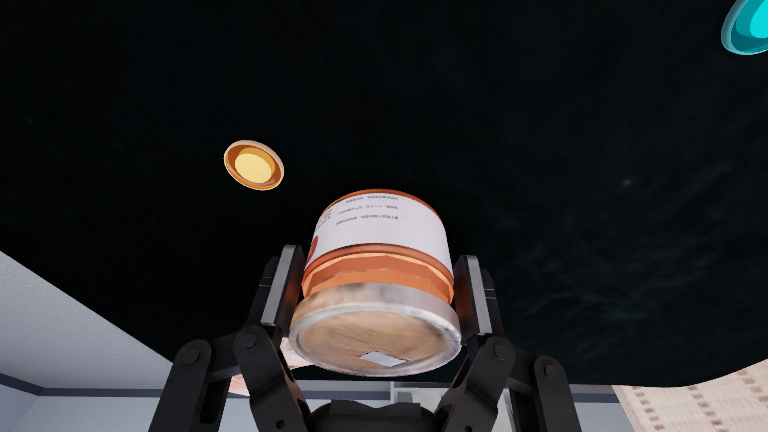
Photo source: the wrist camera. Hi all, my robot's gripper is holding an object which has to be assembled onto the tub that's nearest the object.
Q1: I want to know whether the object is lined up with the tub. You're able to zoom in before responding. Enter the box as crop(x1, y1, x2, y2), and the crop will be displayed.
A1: crop(240, 132, 540, 432)
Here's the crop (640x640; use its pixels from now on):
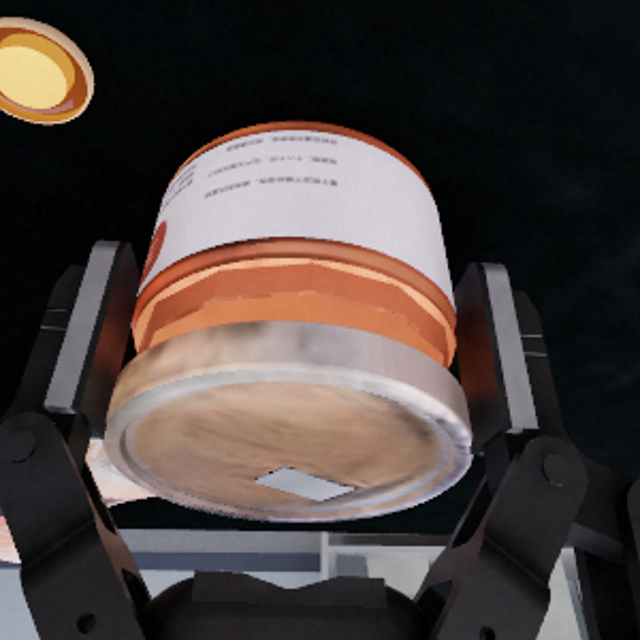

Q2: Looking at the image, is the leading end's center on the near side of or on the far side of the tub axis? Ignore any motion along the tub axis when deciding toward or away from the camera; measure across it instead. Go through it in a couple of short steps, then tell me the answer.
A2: Leading end at (289,418), tub at (293,383)
Gap along the axis ≈ 6.9 mm
Pushed straight on, it lands at (290,391)
Its miss has a component of 8.4 px to the far side
Scale that way ≈ 1.91 px/mm
Offset = 8.4 / 1.91 = 4.4 mm
Final answer: Far side

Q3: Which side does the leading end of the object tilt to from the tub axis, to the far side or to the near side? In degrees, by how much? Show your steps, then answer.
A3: If it were straight, the object would be seen about 66° from end-on
It's seen about 65° from end-on
Its rear end leans 66 - 65 = 1° to the near side, so its leading end points to the far side
Final answer: Far side, 1°
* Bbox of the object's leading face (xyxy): [112, 319, 467, 483]
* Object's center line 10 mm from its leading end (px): (287,459)
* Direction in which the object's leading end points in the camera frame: [0.02, -0.69, 0.73]
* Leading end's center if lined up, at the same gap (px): (291,410)
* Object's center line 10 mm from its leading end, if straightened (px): (287,459)
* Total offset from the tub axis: 4.4 mm
